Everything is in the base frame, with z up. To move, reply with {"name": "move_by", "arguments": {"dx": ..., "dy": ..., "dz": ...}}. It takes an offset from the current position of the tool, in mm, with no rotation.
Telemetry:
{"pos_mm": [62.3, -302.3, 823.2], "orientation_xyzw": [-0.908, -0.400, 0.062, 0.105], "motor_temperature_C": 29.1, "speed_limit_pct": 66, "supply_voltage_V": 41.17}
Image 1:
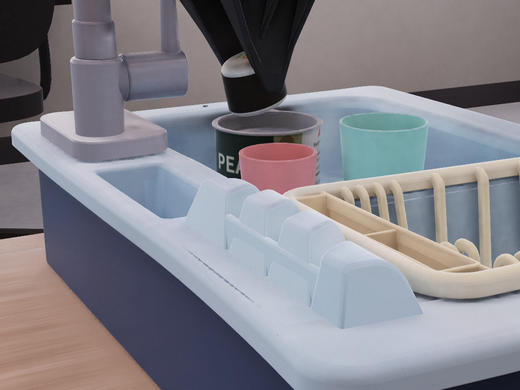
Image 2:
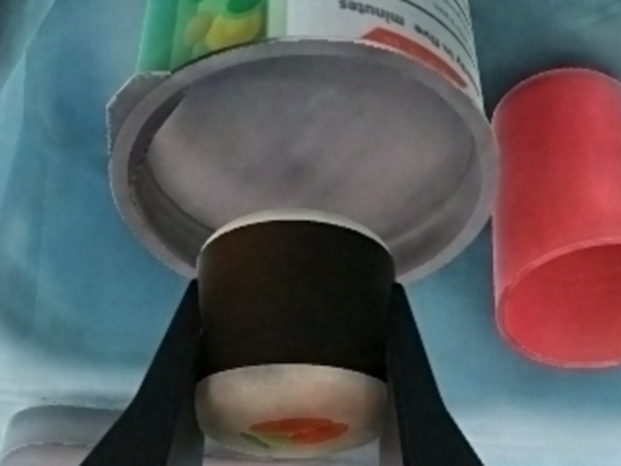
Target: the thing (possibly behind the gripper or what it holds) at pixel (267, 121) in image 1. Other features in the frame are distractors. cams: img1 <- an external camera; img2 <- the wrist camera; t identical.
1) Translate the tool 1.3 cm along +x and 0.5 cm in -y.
{"name": "move_by", "arguments": {"dx": 13.0, "dy": -5.0, "dz": 0.0}}

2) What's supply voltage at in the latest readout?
41.17 V
